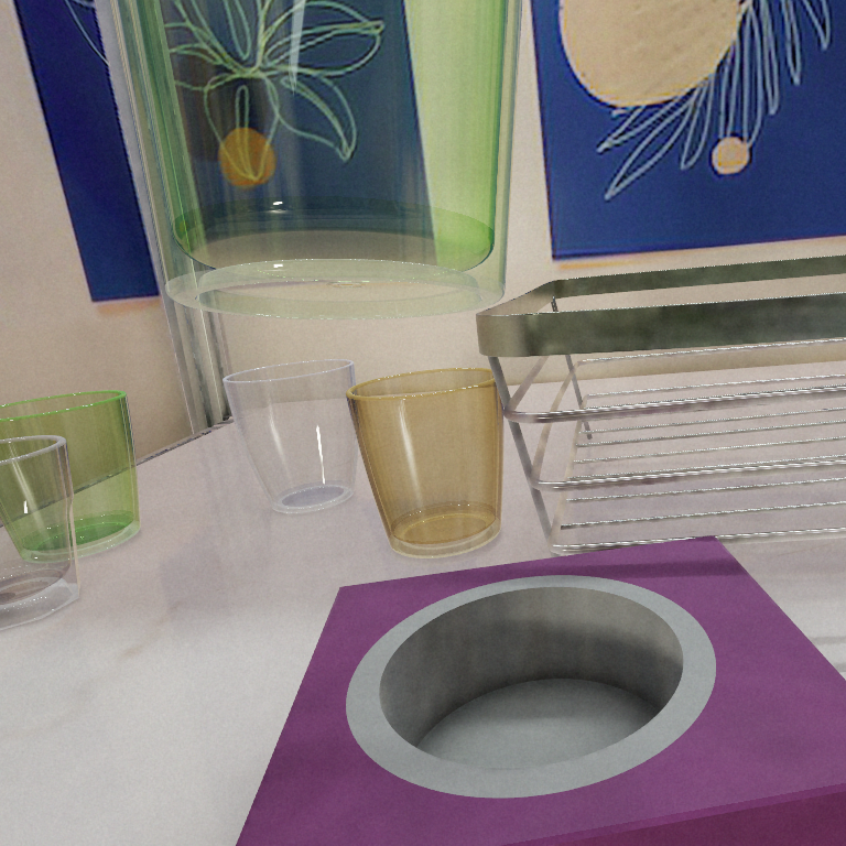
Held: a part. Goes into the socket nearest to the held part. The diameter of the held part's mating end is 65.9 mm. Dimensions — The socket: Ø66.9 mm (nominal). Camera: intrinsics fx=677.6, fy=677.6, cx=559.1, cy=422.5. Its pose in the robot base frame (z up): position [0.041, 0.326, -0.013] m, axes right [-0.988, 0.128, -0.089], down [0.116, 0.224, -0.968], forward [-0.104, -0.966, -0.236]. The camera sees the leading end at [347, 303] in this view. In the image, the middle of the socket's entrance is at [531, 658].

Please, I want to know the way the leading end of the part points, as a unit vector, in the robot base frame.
[0.07, 0.18, -0.98]
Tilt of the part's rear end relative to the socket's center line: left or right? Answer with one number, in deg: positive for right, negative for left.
5
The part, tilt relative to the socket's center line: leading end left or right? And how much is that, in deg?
5° left
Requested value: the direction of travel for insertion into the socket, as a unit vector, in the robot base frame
[0.00, 0.00, -1.00]
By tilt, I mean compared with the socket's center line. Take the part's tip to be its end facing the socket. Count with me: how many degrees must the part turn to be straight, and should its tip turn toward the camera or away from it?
10 degrees, away from the camera.
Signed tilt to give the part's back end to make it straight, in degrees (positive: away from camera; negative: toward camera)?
-10°
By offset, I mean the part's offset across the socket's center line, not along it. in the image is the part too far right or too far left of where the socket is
too far left
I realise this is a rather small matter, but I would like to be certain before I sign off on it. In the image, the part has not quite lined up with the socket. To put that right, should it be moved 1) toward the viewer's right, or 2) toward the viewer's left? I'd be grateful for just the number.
1
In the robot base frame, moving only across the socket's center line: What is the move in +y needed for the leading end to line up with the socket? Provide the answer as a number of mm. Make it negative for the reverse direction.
-0.4
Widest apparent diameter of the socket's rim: 306 px
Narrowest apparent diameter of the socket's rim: 176 px
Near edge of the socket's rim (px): [562, 761]
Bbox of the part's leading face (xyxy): [167, 276, 505, 320]
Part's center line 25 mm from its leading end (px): [340, 170]
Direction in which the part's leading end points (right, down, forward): [0.04, 1.00, 0.05]
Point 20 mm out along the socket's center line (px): [522, 576]
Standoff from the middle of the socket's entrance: 81.6 mm
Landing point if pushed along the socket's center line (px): [408, 678]
